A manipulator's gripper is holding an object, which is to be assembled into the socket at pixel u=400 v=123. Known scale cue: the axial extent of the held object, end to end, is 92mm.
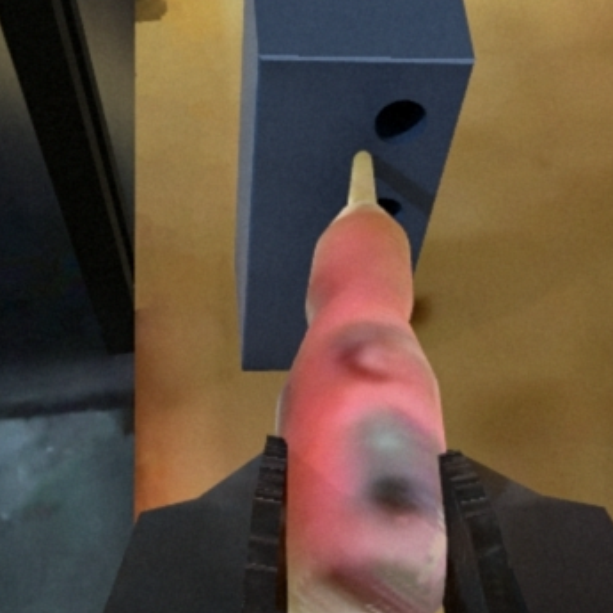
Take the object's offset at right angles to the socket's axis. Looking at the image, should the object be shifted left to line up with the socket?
No
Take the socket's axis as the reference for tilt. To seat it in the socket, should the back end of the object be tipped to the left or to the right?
right
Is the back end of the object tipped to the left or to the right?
left
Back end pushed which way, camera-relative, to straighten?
Away from the camera.
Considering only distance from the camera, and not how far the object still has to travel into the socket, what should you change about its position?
Move it closer to the camera
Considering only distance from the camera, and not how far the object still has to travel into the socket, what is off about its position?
It is too far from the camera
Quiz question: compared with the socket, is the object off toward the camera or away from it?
Away from it
